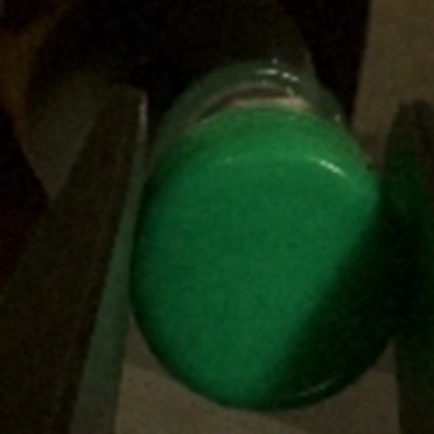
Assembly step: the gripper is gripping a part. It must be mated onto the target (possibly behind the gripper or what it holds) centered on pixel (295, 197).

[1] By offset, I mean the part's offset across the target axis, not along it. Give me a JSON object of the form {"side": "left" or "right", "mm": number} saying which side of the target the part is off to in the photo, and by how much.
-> {"side": "left", "mm": 8.3}
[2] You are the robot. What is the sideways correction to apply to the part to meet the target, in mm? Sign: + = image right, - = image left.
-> +8.3 mm
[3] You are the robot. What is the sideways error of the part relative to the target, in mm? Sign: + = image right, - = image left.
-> -8.3 mm
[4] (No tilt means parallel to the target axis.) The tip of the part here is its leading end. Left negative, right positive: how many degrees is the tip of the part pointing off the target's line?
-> 13.7°
